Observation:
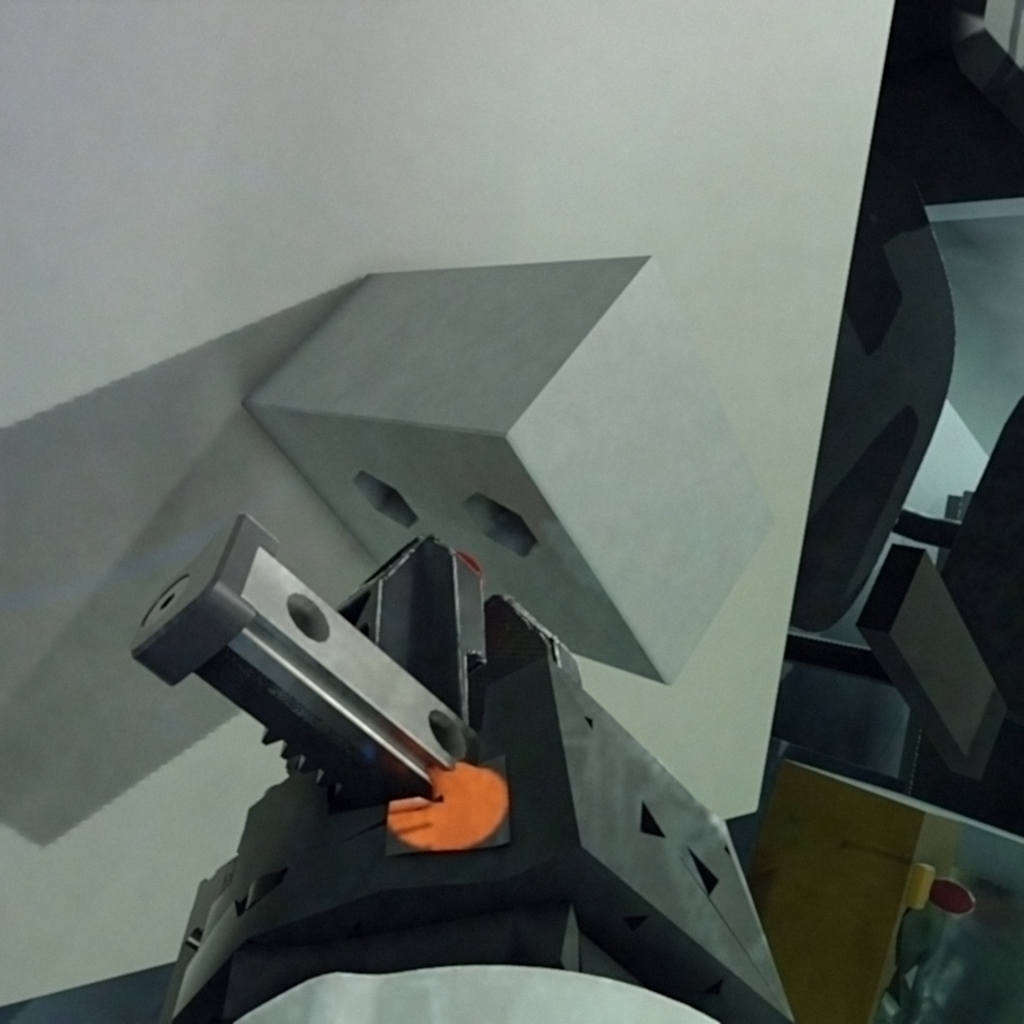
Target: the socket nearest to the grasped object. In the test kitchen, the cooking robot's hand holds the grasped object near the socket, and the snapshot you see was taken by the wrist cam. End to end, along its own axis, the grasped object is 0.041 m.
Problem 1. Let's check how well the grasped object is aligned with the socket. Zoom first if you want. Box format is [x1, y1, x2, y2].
[420, 460, 620, 660]
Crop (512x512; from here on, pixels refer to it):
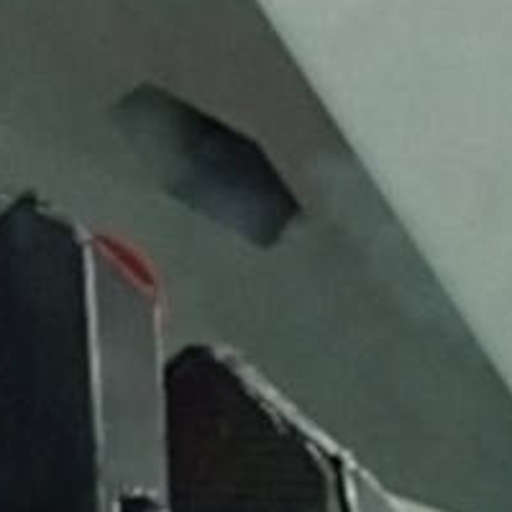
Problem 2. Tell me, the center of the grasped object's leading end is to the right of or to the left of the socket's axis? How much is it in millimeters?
0.8 mm left
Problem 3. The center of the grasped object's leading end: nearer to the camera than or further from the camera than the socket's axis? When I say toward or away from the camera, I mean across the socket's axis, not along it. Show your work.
Leading end at (130, 249), socket at (208, 168)
Gap along the axis ≈ 7.5 mm
Pushed straight in, it lands at (187, 176)
Its miss has a component of 19.9 px further from the camera
Scale that way ≈ 4.94 px/mm
Offset = 19.9 / 4.94 = 4.0 mm
Answer: further
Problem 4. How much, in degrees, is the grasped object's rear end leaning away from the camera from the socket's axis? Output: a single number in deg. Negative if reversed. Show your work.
If it were straight, the grasped object would be seen about 70° from end-on
It's seen about 79° from end-on
Its rear end leans 79 - 70 = 9° further from the camera, so its leading end points nearer to the camera
Answer: 9
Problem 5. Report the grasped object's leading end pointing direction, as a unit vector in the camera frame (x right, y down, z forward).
[0.61, -0.75, 0.25]
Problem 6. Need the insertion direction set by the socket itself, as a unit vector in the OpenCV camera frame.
[0.56, -0.72, 0.40]
